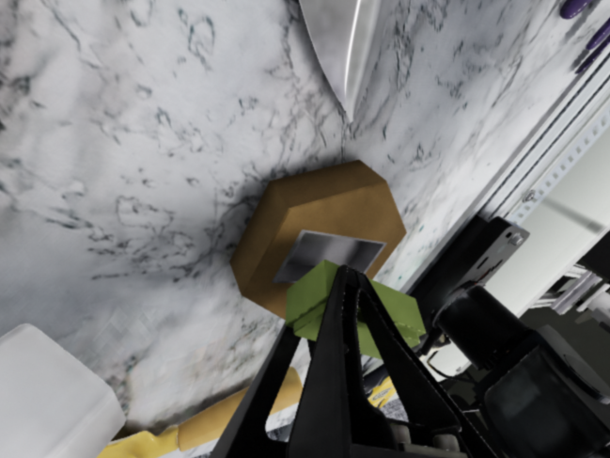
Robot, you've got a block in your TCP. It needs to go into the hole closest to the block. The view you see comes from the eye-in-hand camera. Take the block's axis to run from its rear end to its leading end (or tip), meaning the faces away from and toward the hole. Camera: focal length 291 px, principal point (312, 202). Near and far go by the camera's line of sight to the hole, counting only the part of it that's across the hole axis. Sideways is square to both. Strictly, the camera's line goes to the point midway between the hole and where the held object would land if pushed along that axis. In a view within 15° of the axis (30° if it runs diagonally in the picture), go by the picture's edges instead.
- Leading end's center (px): (353, 294)
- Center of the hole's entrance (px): (334, 260)
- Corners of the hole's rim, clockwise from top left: (304, 232), (383, 244), (356, 282), (276, 280)
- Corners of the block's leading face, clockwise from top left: (286, 289), (324, 258), (415, 298), (374, 320)
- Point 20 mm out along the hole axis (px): (353, 286)
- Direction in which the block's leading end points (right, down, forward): [-0.03, -0.68, 0.74]
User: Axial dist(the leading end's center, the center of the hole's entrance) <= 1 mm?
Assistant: No
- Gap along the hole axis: 23 mm
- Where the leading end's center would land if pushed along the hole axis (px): (331, 263)
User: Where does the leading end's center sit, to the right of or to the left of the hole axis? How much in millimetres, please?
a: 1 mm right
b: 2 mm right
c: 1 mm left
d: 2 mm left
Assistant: d
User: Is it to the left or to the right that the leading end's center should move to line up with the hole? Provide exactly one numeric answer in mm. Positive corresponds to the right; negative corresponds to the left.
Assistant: 2
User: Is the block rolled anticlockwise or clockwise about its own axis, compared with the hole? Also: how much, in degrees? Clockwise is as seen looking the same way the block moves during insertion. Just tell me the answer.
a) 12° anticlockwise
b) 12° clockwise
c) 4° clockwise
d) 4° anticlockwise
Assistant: c
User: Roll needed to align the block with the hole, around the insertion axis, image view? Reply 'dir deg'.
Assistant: ccw 4
